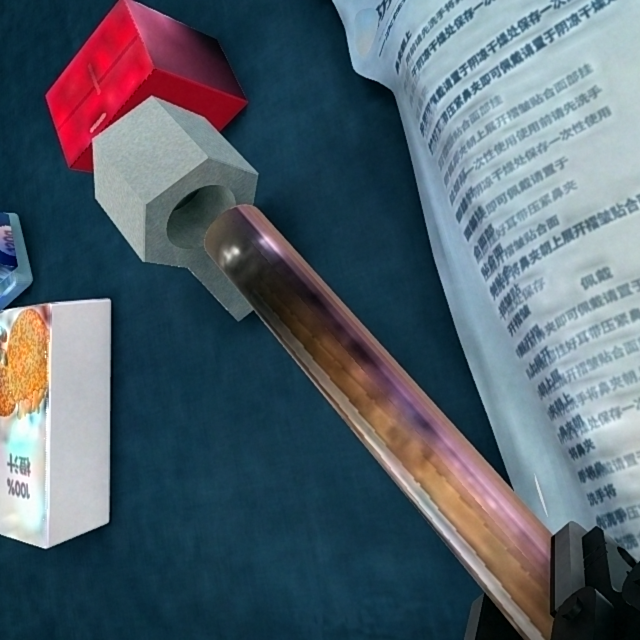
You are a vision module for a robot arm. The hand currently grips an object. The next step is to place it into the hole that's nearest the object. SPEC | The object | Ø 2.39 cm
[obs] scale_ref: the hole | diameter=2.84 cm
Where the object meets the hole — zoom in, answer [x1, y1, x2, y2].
[120, 110, 410, 400]
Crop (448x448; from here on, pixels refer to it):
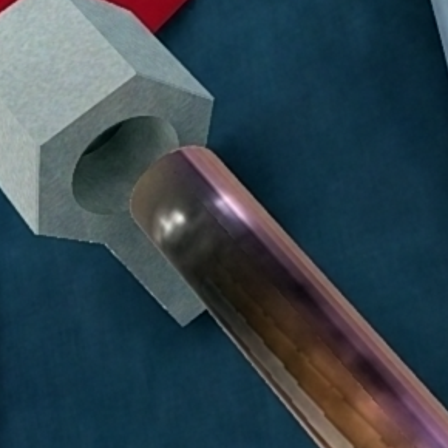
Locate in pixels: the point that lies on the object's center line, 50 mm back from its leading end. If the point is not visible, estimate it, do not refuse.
[301, 334]
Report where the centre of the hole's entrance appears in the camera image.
[126, 166]
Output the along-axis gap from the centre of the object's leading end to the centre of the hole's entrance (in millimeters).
10.8 mm
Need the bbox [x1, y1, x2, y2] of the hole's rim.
[72, 115, 178, 214]
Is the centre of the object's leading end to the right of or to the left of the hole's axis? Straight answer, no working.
right
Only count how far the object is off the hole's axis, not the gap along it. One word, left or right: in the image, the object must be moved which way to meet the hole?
left
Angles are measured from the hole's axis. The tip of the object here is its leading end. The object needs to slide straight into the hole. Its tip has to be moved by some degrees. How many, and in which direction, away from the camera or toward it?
3 degrees, away from the camera.
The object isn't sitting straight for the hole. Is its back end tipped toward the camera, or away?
Away
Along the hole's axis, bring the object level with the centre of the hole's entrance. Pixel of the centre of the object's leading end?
[147, 156]
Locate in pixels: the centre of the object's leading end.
[171, 183]
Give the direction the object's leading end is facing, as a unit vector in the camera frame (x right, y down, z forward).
[-0.60, -0.69, 0.40]
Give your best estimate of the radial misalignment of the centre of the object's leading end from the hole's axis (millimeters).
5.6 mm
